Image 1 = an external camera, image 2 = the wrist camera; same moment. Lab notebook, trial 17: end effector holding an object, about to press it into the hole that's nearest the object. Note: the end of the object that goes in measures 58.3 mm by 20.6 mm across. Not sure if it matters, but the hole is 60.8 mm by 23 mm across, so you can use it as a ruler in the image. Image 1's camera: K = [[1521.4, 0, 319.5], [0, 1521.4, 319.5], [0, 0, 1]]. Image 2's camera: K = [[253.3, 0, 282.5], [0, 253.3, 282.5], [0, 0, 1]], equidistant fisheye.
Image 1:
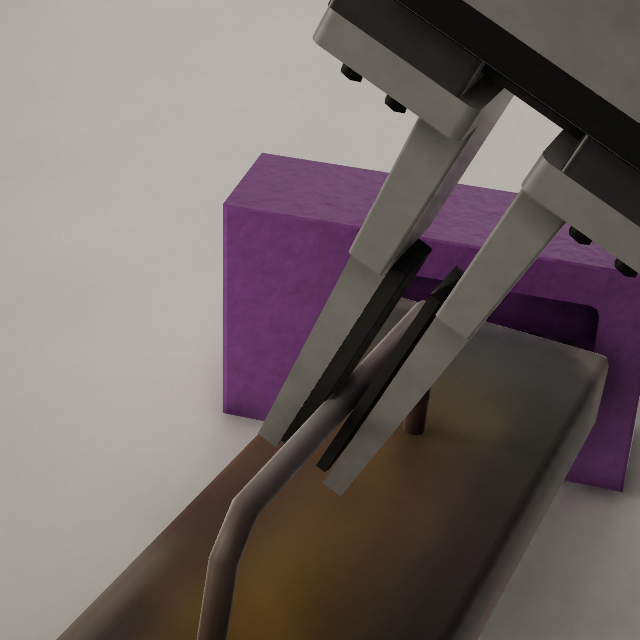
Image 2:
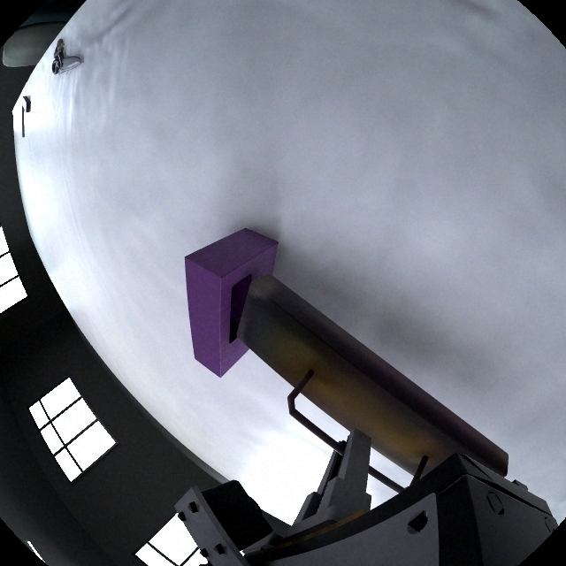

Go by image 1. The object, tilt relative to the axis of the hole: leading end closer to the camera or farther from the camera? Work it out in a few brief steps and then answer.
Leading end at (493, 357)
50 mm back along its center line: (431, 440)
If it were straight, that would be at (453, 470)
The difference has a component of 18.5 px closer to the camera
At about 3.49 px/mm, that's 18.5 / 3.49 = 5.3 mm
Its tail end leans asin(5.3 / 50) = 6° that way, so its leading end points farther from the camera
Final answer: farther
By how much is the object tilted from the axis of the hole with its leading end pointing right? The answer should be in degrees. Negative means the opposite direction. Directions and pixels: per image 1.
8
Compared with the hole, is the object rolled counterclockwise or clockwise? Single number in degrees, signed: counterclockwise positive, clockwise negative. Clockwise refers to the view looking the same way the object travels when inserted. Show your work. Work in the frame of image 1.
Across its leading end, its midline runs from (388, 327) to (602, 389)
Matched to the hole, that would run from (388, 332) to (603, 384)
So it's rolled about 3° clockwise
Final answer: -3
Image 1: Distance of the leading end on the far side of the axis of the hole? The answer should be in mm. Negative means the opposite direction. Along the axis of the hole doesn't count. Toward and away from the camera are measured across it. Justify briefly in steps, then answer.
Image 1: leading end at (493, 357), hole at (477, 325)
Image 2: leading end at (250, 306), hole at (239, 311)
Let g be the gap along the axis, d the offset away from image 1's camera, and s the offset to the right in image 1
s ≈ 6.8 mm
In image 1 it looks 6.2 mm out along the axis: 0.54 g + 0.84 d - 0.01 s = 6.2
In image 2 it looks 5.2 mm out along the axis: 0.91 g + 0.33 d - 0.25 s = 5.2
Solving: g = 6.4 mm, d = 3.4 mm
Final answer: 3.4
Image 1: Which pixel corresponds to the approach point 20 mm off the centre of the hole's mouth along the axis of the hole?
(461, 365)
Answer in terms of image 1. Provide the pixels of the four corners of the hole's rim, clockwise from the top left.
(365, 266), (600, 307), (588, 383), (361, 342)
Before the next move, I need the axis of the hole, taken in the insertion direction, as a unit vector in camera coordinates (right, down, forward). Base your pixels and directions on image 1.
[0.28, -0.50, 0.82]
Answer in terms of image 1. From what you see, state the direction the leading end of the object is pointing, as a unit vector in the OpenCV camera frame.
[0.38, -0.36, 0.85]
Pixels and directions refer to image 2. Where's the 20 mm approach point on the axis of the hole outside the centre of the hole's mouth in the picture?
(261, 323)
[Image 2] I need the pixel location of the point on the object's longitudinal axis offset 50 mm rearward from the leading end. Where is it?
(302, 348)
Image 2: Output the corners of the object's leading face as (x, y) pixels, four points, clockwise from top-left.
(249, 281), (269, 272), (251, 324), (235, 335)
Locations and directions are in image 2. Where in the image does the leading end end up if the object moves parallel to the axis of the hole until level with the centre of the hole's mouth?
(244, 302)
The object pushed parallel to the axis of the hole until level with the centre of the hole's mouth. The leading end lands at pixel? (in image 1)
(498, 344)
